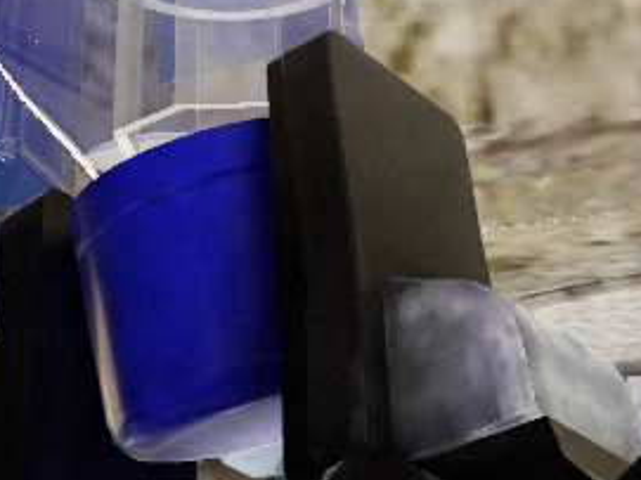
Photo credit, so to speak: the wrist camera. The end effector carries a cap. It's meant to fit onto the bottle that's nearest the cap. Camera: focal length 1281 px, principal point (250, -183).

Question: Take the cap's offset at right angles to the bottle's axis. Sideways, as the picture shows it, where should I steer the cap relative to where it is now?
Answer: Further right
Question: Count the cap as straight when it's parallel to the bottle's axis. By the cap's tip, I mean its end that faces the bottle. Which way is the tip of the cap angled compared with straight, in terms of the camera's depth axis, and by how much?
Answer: Away from the camera, 1.9°
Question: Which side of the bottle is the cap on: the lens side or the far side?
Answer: the lens side
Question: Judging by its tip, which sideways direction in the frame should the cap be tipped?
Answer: Right
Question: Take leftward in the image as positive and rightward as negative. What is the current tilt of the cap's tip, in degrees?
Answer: 12.8°
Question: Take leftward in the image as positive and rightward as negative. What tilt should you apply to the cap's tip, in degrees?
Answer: -12.8°
